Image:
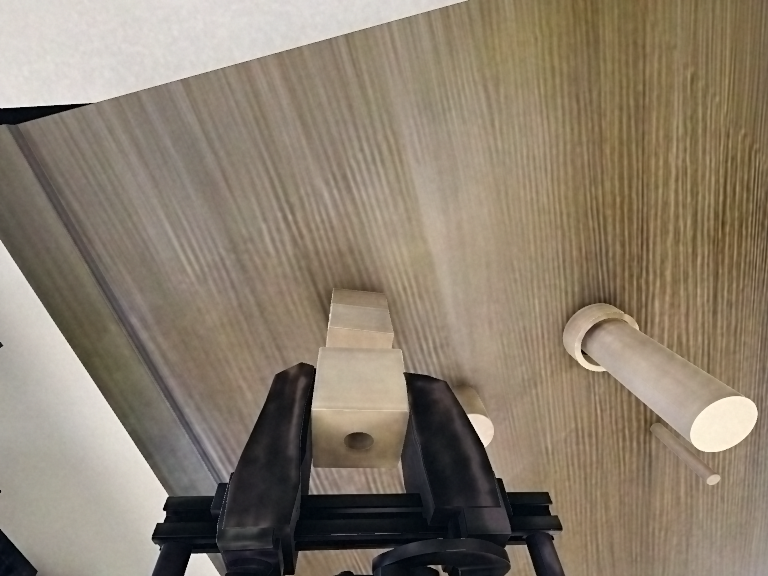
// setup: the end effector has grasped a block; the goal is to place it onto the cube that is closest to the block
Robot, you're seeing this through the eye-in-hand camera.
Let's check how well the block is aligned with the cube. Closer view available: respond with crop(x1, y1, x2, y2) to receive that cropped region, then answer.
crop(210, 200, 470, 460)
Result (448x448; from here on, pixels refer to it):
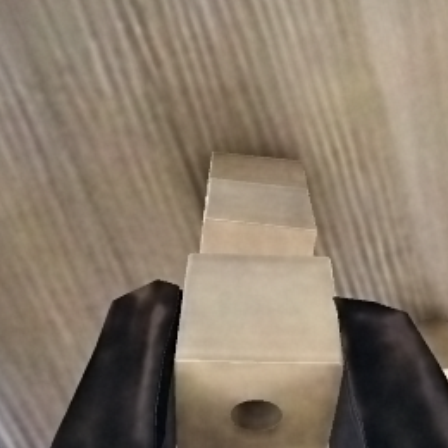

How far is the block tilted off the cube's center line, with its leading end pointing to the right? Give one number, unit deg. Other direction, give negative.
1

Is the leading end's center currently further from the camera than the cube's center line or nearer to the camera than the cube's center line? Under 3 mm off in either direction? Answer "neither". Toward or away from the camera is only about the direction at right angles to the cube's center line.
Nearer

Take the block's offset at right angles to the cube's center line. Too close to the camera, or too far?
Too close.

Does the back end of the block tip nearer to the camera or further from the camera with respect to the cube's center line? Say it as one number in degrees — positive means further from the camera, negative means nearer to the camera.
14

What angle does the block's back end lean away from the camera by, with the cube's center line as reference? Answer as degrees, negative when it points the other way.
14

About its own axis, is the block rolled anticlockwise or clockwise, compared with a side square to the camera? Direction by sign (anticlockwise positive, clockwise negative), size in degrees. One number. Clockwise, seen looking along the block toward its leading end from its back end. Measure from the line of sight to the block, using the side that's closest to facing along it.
-4

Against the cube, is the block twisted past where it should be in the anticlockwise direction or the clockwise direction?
anticlockwise

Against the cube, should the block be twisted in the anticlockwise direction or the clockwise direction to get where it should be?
clockwise

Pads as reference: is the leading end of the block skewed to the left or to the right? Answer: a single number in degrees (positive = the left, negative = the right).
0
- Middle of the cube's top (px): (254, 276)
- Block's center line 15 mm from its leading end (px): (255, 360)
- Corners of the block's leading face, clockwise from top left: (188, 247), (330, 253), (313, 350), (187, 347)
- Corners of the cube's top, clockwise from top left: (203, 218), (318, 230), (300, 330), (192, 320)
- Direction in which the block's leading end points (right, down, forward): [-0.05, -0.56, 0.83]
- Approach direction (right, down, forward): [-0.08, -0.34, 0.94]
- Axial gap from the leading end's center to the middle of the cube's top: 27.4 mm
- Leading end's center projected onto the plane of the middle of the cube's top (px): (253, 243)
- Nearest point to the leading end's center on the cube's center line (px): (255, 340)
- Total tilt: 14°
